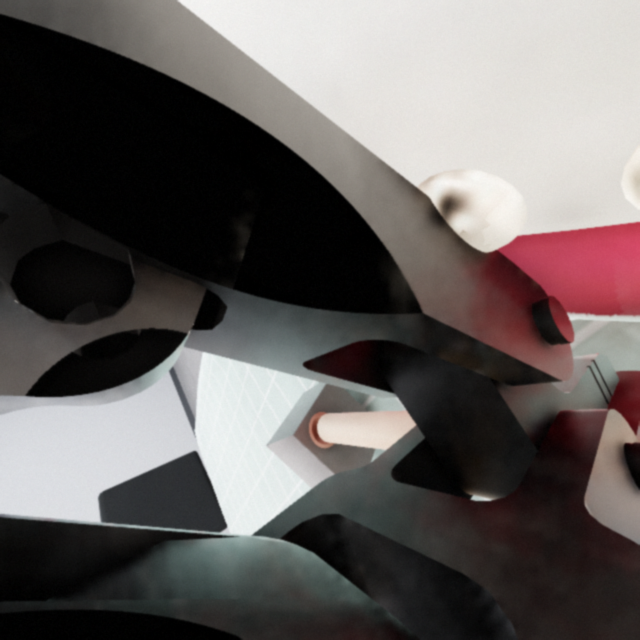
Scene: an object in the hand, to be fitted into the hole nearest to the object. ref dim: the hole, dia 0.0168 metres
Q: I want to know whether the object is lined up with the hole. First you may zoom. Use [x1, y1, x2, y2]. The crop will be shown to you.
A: [290, 370, 410, 490]
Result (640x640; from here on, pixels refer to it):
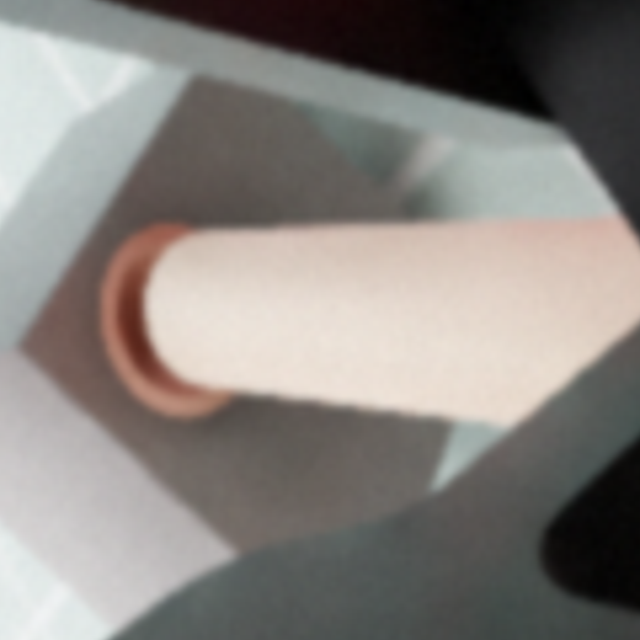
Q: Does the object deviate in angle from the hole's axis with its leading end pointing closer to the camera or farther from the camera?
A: farther
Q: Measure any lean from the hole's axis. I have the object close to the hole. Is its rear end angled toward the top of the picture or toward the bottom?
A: Bottom
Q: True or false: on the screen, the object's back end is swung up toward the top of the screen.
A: False
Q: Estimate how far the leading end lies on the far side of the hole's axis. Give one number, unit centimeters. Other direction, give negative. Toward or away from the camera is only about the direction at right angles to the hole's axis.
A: -0.3
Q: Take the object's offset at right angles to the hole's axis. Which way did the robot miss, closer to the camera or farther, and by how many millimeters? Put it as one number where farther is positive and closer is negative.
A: -3 mm
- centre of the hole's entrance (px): (179, 317)
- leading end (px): (193, 306)
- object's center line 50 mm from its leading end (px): (515, 319)
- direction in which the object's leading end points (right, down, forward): [-0.51, 0.31, 0.80]
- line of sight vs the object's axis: 32.0°
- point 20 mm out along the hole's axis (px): (279, 281)
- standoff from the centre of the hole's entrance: 0.7 cm
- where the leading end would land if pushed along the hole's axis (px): (159, 319)
